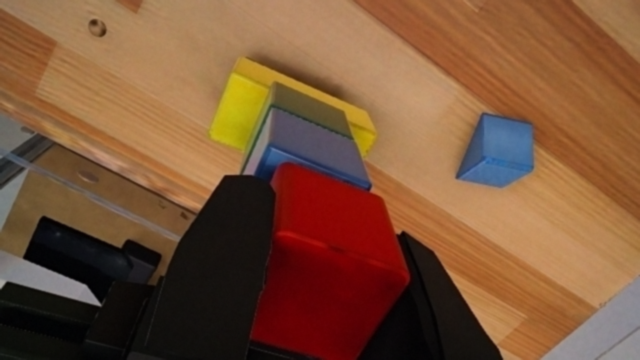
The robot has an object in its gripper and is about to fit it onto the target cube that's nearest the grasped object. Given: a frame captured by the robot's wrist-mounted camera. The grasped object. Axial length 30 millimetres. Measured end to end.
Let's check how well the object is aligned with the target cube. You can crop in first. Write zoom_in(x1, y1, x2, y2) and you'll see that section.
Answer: zoom_in(200, 80, 470, 350)
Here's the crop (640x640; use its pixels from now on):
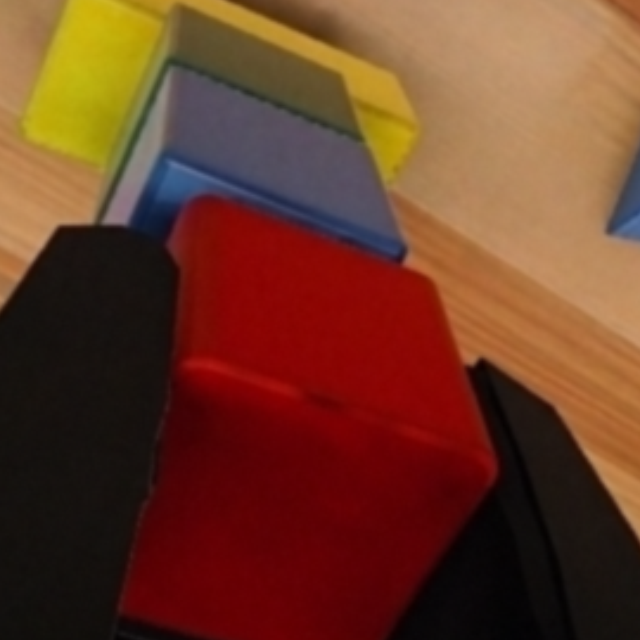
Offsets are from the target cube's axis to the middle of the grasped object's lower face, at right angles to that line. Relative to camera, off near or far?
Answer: Far
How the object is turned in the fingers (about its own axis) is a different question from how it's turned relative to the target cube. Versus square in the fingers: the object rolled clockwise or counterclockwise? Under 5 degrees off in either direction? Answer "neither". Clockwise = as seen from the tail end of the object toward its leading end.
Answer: neither
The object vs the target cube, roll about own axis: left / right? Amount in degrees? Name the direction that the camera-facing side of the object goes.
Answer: 1 degree left
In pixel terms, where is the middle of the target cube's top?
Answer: (235, 311)
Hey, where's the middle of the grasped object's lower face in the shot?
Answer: (267, 340)
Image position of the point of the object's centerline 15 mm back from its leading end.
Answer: (273, 425)
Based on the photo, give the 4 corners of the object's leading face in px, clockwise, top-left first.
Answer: (192, 182), (447, 279), (331, 474), (95, 397)
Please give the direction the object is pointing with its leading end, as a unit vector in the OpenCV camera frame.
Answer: [-0.05, -0.47, 0.88]
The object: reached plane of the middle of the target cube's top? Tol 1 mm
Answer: yes
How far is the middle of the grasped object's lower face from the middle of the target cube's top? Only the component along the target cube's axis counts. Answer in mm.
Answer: 0.4 mm
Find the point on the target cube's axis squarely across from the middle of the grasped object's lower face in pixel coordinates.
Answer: (235, 313)
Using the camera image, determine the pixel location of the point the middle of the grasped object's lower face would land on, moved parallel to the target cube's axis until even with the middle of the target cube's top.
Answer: (267, 337)
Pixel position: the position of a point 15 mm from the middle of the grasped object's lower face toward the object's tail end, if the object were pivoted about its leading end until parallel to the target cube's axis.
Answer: (274, 422)
